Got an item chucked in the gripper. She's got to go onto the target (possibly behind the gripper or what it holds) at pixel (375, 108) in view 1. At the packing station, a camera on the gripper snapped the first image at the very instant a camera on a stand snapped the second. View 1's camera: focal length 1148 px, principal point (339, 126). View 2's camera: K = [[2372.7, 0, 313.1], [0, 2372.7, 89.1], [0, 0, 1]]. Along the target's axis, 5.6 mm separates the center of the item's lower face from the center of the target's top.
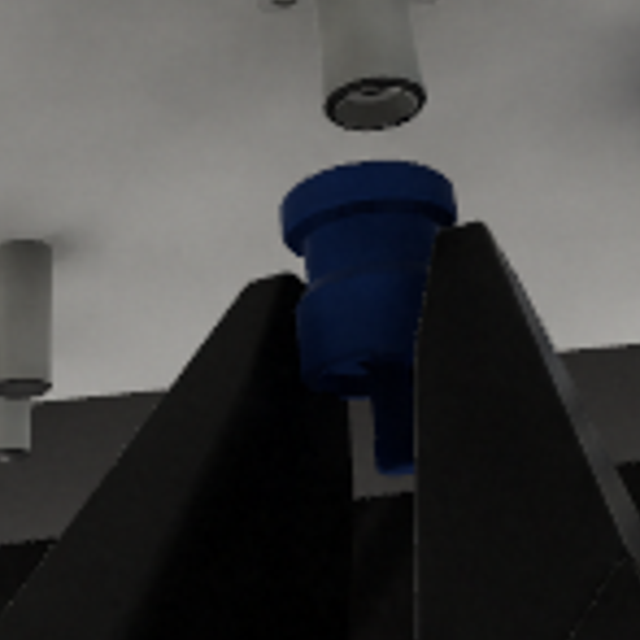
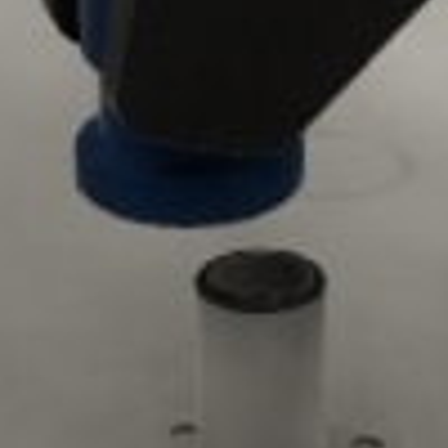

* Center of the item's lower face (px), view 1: (366, 196)
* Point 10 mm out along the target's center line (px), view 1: (391, 222)
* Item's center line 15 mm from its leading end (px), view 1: (388, 375)
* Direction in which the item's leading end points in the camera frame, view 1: [-0.10, -0.88, 0.46]
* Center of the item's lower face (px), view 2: (190, 182)
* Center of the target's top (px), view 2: (260, 275)
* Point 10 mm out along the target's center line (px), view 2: (259, 130)
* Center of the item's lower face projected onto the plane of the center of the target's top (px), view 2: (191, 262)
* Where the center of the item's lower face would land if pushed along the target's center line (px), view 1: (358, 136)

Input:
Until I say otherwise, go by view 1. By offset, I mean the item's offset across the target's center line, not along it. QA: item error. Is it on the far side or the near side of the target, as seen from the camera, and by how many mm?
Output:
Far side, 4.5 mm

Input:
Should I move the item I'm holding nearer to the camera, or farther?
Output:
I should move it nearer.

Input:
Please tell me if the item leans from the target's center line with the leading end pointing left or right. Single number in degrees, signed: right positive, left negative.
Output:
0
